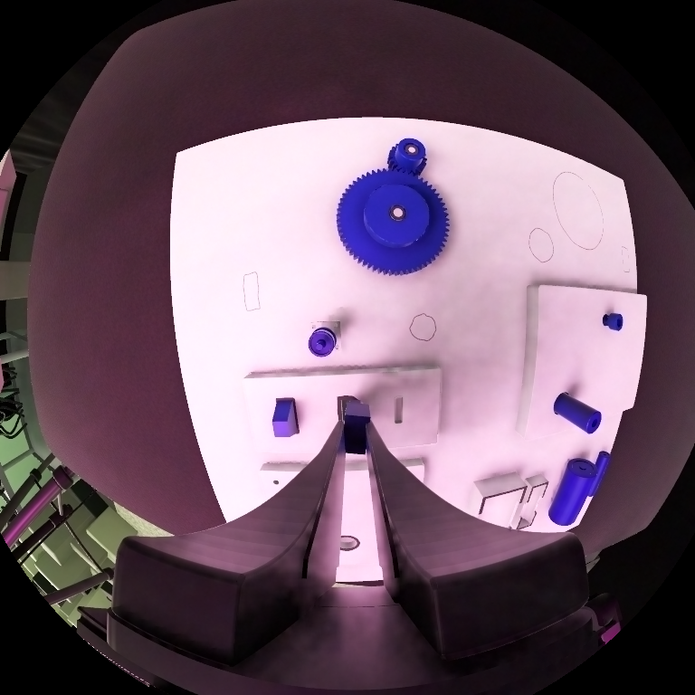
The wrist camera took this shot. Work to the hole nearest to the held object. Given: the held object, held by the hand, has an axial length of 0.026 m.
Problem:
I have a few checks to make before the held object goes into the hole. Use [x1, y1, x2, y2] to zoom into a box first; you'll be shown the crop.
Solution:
[310, 360, 410, 460]
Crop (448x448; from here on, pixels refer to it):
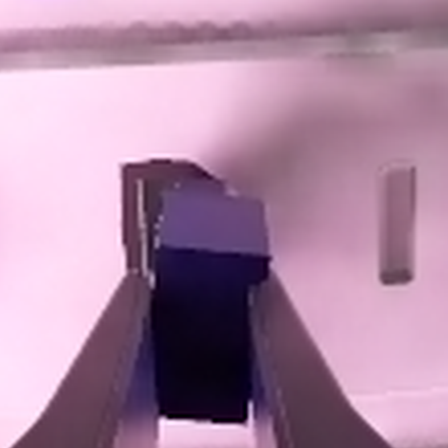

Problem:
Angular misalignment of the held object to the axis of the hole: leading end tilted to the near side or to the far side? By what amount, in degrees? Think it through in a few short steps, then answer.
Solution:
If it were straight, the held object would be seen about 25° from end-on
It's seen about 24° from end-on
Its back end leans 25 - 24 = 1° to the near side, so its leading end points to the far side
Final answer: 1° to the far side

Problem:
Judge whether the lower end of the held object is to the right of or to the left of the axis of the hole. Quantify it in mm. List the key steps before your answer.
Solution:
Leading end at [203, 239], hole at [178, 243]
Gap along the axis ≈ 3.6 mm
Pushed straight in, it lands at [203, 228]
Its miss has a component of 24.8 px right
Scale that way ≈ 7.78 px/mm
Offset = 24.8 / 7.78 = 3.2 mm
Final answer: 3.2 mm right

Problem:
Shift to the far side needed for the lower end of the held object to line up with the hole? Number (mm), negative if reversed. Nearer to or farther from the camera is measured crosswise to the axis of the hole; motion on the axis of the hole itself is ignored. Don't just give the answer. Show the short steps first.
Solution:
Leading end at [203, 239], hole at [178, 243]
Gap along the axis ≈ 3.6 mm
Pushed straight in, it lands at [203, 228]
Its miss has a component of 14.6 px to the near side
Scale that way ≈ 7.02 px/mm
Offset = 14.6 / 7.02 = 2.1 mm
Final answer: 2.1

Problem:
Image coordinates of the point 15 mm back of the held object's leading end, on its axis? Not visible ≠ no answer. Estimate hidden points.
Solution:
[203, 292]

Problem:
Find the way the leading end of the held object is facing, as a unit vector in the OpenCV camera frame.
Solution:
[0.03, -0.17, 0.98]

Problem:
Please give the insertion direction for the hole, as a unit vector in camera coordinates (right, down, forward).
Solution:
[0.01, -0.18, 0.98]
